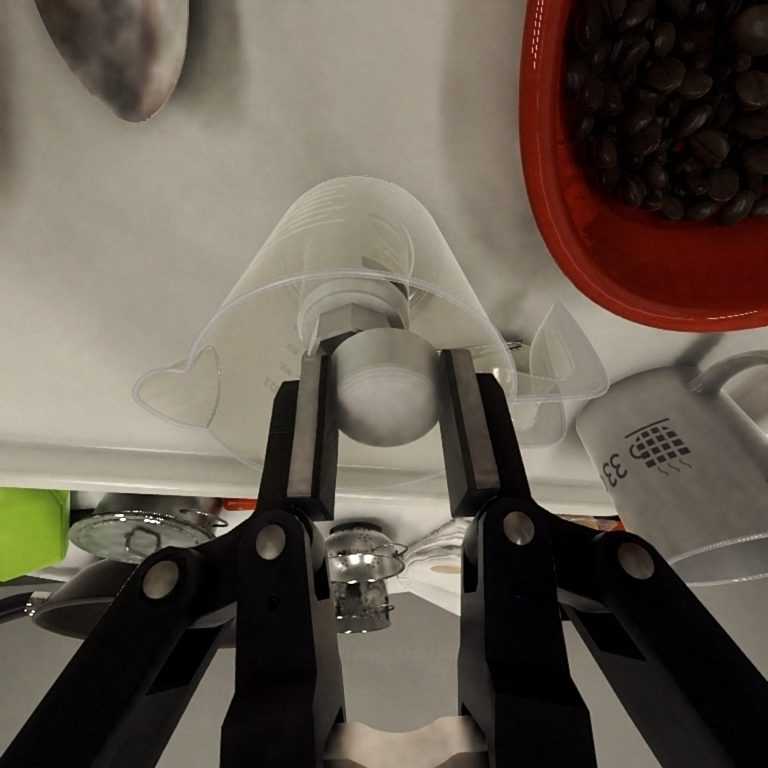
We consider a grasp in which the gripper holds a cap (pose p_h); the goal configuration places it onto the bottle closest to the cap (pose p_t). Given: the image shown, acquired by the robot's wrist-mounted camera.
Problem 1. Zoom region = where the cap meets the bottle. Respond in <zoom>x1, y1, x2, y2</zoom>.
<zoom>240, 270, 530, 560</zoom>
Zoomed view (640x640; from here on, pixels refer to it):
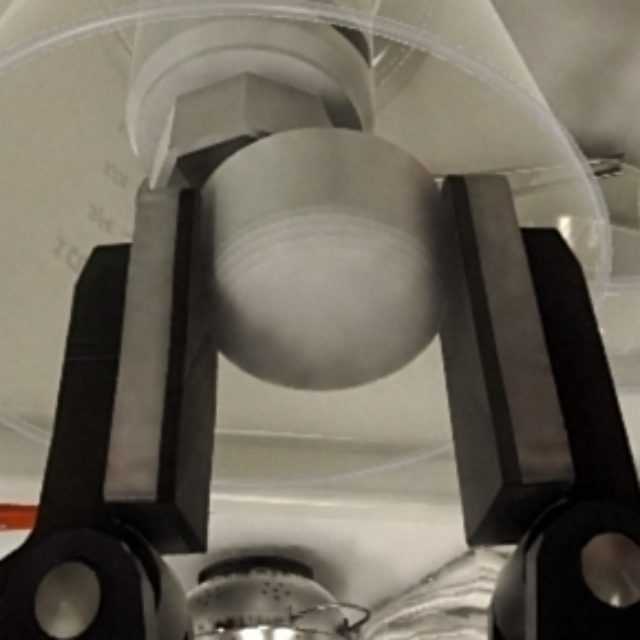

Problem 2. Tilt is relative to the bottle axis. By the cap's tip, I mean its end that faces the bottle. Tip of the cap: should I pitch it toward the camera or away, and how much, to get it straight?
Toward, 3°
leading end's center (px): (320, 233)
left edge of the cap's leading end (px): (192, 233)
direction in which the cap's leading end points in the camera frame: [-0.03, -0.68, 0.73]
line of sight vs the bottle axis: 43°
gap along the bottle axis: 5.1 mm
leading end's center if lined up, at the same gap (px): (246, 233)
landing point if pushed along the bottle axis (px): (318, 206)
